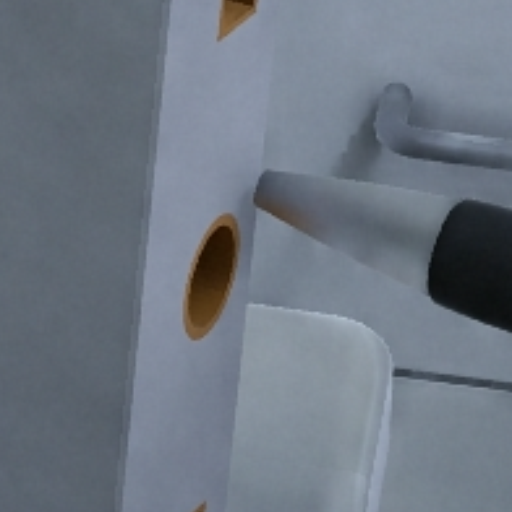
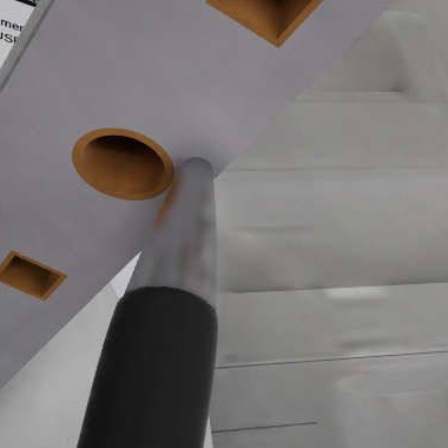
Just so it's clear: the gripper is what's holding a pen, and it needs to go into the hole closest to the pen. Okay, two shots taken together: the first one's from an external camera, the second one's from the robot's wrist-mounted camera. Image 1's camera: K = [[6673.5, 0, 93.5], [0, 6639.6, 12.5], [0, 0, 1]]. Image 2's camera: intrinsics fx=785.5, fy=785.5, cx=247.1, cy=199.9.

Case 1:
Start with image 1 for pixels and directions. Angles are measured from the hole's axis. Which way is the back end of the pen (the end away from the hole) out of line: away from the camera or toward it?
Away from the camera
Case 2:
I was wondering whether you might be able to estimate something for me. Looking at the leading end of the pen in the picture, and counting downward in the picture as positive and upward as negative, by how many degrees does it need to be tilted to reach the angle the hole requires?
+3°
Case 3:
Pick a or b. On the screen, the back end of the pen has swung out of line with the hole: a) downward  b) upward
a
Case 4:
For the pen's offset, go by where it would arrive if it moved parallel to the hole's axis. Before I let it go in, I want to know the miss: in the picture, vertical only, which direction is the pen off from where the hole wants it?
Up
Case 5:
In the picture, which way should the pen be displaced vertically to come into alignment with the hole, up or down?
Down
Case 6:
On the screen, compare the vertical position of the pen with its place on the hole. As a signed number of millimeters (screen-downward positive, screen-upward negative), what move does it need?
+9.0 mm
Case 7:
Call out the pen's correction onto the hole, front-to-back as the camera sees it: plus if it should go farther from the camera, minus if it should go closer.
-2.3 mm
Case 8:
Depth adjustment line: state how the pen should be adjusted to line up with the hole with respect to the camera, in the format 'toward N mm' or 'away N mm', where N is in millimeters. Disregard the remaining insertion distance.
toward 2.3 mm
